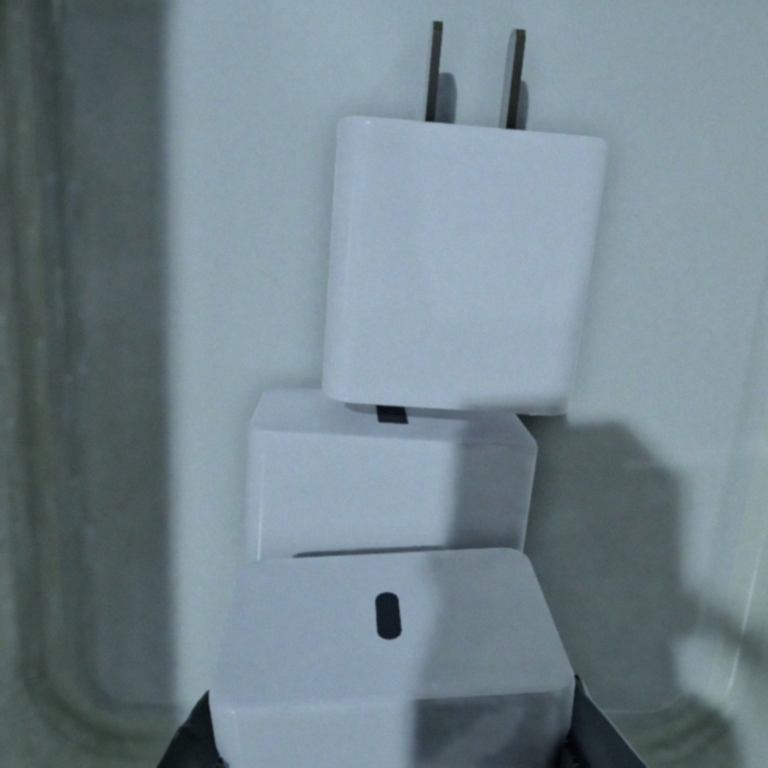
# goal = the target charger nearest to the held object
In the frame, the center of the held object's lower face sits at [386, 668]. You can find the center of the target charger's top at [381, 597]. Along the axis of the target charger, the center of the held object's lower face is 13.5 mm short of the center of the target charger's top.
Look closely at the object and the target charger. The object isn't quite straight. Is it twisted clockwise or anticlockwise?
anticlockwise

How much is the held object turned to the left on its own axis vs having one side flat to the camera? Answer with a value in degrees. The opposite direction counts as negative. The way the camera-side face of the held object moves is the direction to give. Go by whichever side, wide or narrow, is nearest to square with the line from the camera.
-2

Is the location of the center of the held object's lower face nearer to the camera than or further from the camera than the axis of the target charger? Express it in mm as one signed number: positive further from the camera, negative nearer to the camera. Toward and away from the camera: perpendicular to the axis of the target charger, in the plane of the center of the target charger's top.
3.8

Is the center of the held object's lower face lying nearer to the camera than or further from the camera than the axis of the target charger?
further

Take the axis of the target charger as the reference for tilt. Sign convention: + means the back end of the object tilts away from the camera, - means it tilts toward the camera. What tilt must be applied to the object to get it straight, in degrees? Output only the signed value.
-8

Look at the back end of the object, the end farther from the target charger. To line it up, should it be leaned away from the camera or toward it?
Toward it

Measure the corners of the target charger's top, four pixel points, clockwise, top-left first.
[250, 427], [538, 445], [495, 743], [239, 735]

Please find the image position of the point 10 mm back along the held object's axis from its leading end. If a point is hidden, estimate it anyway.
[390, 723]

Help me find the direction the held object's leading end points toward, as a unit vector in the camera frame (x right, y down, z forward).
[-0.05, -0.38, 0.92]

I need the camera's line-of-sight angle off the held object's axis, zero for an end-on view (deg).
44

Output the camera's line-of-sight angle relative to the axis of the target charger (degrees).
31

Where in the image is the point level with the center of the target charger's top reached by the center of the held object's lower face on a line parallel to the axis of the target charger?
[382, 617]
